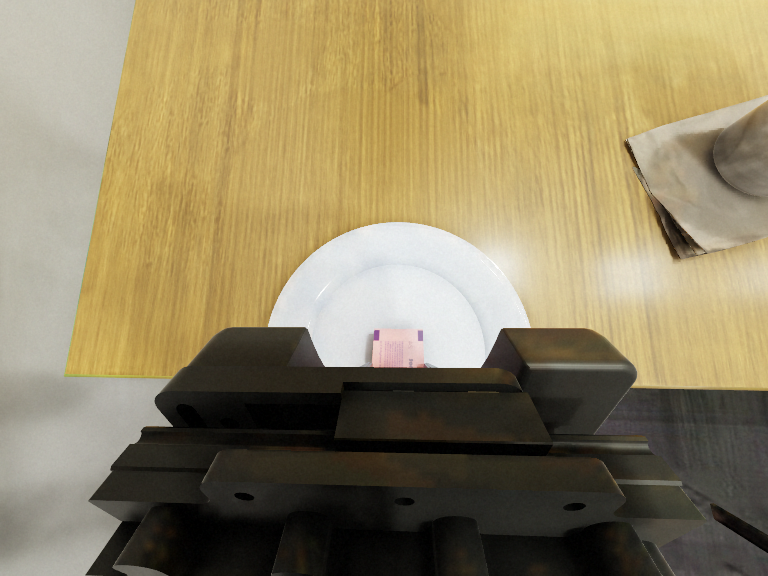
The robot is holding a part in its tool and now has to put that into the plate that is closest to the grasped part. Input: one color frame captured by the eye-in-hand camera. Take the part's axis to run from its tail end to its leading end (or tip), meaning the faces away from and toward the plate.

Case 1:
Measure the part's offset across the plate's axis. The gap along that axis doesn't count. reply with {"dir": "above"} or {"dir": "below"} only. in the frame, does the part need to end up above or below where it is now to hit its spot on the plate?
{"dir": "above"}

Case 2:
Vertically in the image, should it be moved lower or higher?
Higher
